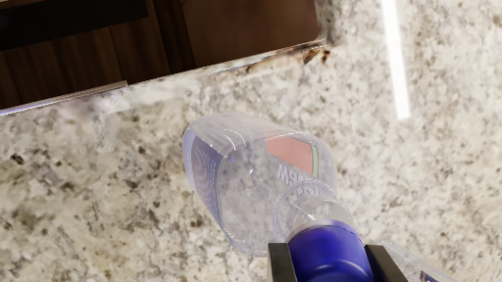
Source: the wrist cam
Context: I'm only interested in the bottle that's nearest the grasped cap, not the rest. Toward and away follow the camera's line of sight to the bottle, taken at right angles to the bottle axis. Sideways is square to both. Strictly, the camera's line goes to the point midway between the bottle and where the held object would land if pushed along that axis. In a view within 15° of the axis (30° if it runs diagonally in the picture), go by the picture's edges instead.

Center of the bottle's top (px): (326, 229)
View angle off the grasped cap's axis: 42°
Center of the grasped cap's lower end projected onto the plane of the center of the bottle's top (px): (311, 241)
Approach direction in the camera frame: [-0.30, -0.16, 0.94]
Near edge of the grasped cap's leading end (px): (294, 228)
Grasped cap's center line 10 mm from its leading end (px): (326, 269)
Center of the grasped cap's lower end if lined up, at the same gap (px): (338, 238)
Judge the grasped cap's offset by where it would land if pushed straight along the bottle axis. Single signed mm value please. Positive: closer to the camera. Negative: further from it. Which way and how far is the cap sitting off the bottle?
2.3
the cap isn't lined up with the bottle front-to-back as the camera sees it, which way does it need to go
back, away from the camera
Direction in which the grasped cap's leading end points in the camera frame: [0.00, -0.45, 0.89]
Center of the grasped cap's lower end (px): (322, 251)
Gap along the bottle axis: 1.00 cm
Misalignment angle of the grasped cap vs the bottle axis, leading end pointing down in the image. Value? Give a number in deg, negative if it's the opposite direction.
-25
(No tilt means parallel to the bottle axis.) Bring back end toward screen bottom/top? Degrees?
Toward screen top, 25°
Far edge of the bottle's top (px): (346, 246)
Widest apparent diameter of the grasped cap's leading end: 81 px
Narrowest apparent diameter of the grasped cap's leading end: 62 px
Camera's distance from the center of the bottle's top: 18.4 cm
